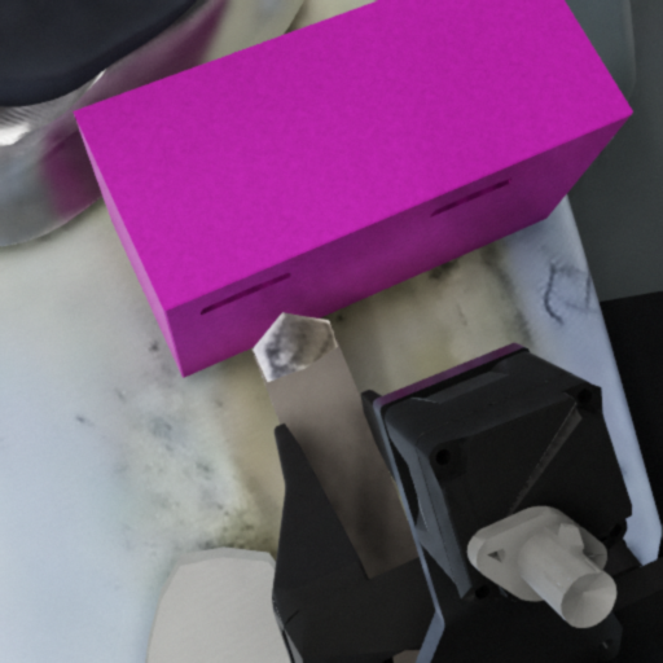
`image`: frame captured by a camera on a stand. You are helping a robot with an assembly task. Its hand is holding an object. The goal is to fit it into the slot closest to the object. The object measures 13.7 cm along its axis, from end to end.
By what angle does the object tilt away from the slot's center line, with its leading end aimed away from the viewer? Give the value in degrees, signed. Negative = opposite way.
-12.6
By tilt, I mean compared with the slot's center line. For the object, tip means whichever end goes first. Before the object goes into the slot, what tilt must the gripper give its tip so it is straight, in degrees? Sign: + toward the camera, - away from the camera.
-12.6°
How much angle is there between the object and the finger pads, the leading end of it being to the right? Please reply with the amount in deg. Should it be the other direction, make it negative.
-0.3
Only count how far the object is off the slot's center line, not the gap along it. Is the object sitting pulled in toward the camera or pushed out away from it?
Pushed out away from the camera, 15 mm.
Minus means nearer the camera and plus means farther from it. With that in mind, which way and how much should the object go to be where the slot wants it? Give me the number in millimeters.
-15 mm
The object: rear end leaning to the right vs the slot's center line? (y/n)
no
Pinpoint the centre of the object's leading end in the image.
[281, 312]
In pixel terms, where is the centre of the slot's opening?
[246, 292]
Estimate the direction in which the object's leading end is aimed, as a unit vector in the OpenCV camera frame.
[-0.36, -0.93, 0.00]
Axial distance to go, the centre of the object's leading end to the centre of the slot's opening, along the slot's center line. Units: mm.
6 mm
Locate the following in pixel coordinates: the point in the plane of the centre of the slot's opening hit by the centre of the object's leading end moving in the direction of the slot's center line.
[273, 295]
